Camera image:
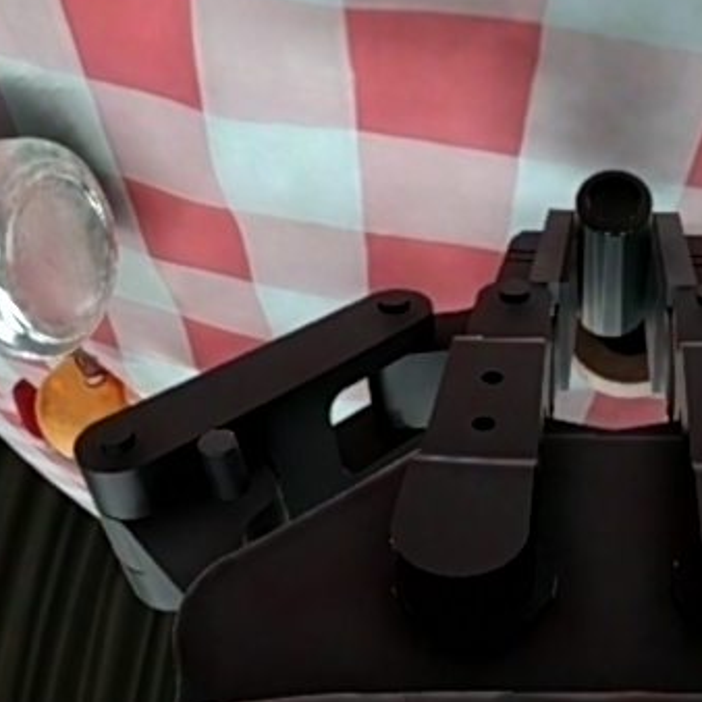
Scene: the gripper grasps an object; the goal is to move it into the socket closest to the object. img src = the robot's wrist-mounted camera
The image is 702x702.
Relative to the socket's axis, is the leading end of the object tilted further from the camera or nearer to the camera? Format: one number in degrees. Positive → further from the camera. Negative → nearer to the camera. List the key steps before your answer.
If it were straight, the object would be seen about 17° from end-on
It's seen about 25° from end-on
Its tail end leans 25 - 17 = 8° further from the camera, so its leading end points nearer to the camera
Answer: -8
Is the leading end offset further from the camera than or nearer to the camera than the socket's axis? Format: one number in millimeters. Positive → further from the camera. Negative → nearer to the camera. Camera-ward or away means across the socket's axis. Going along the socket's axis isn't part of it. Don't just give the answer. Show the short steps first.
Leading end at (611, 304), socket at (629, 319)
Gap along the axis ≈ 15.2 mm
Pushed straight in, it lands at (610, 322)
Its miss has a component of 3.9 px nearer to the camera
Scale that way ≈ 3.89 px/mm
Offset = 3.9 / 3.89 = 1.0 mm
Answer: -1.0
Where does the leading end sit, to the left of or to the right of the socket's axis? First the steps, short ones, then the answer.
Leading end at (611, 304), socket at (629, 319)
Gap along the axis ≈ 15.2 mm
Pushed straight in, it lands at (610, 322)
Its miss has a component of 19.2 px to the left
Scale that way ≈ 4.09 px/mm
Offset = 19.2 / 4.09 = 4.7 mm
Answer: Left
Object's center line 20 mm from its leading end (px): (612, 262)
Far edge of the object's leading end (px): (614, 273)
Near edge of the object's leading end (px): (608, 337)
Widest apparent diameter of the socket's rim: 73 px
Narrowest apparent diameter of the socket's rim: 69 px
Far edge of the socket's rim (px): (632, 285)
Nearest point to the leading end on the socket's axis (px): (632, 302)
